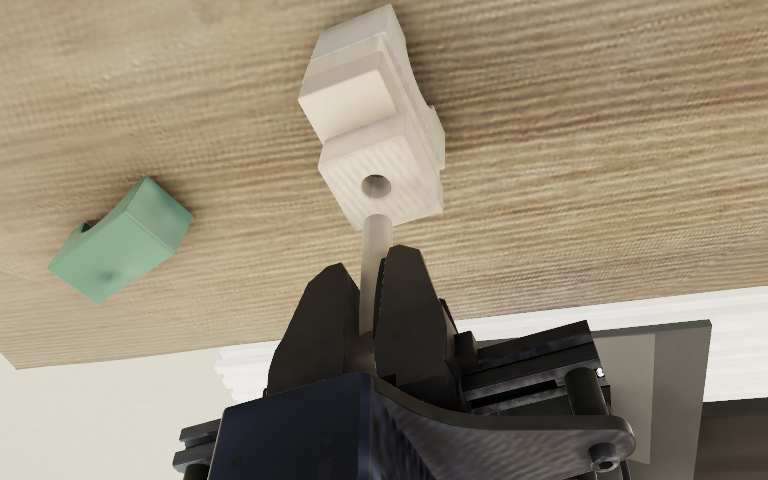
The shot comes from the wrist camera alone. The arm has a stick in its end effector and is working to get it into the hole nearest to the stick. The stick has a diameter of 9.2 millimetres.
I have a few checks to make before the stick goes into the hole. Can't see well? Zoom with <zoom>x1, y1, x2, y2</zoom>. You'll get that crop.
<zoom>290, 140, 460, 310</zoom>
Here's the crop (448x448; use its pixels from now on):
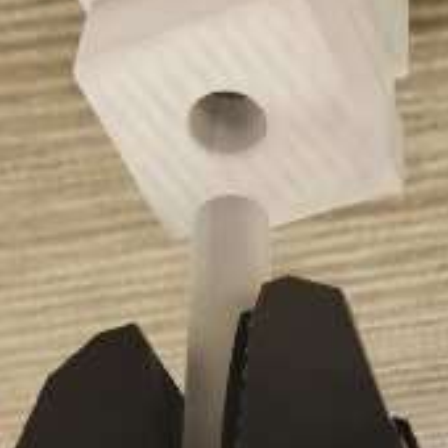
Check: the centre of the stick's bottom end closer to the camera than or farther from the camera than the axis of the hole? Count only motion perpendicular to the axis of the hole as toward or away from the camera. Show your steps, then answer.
Leading end at [231, 224], hole at [226, 126]
Gap along the axis ≈ 15.4 mm
Pushed straight in, it lands at [240, 147]
Its miss has a component of 19.3 px farther from the camera
Scale that way ≈ 6.59 px/mm
Offset = 19.3 / 6.59 = 2.9 mm
=> farther
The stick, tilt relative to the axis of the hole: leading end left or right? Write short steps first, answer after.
Leading end at [231, 224]
20 mm back along its center line: [229, 339]
If it were straight, that would be at [217, 339]
The difference has a component of 12.5 px right
At about 9.27 px/mm, that's 12.5 / 9.27 = 1.3 mm
Its tail end leans asin(1.3 / 20) = 4° that way, so its leading end points left
=> left
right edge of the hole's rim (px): [265, 131]
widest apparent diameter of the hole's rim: 79 px
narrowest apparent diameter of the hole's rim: 64 px
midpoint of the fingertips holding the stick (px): [233, 373]
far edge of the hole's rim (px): [222, 157]
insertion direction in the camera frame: [0.07, -0.64, 0.77]
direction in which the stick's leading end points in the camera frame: [0.00, -0.64, 0.77]
